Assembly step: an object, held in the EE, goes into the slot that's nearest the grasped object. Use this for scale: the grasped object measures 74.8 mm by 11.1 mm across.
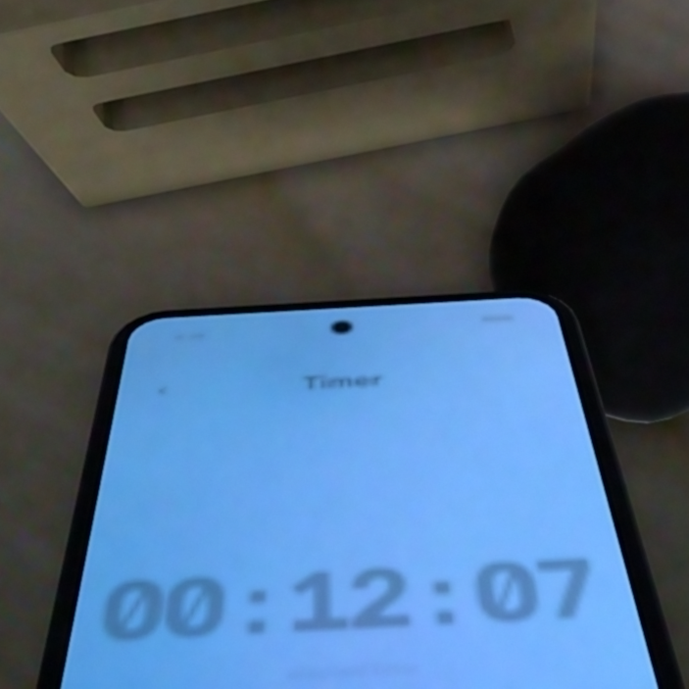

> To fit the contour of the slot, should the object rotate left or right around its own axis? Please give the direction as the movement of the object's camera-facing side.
Left

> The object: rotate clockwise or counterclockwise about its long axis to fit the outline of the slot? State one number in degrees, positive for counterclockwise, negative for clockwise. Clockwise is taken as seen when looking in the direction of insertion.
7.8

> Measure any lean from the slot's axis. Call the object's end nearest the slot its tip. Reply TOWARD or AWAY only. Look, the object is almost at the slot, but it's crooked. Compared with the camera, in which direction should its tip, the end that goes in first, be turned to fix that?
TOWARD

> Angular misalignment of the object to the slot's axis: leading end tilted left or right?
Right

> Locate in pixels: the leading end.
(342, 321)

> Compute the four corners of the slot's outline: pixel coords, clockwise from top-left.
(88, 104), (514, 17), (515, 51), (110, 134)

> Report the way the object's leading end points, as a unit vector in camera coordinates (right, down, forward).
[0.00, -0.44, 0.90]

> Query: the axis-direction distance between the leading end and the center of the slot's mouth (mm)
45.4

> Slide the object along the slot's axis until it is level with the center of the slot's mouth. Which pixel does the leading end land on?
(303, 79)

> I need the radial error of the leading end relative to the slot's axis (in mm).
0.6
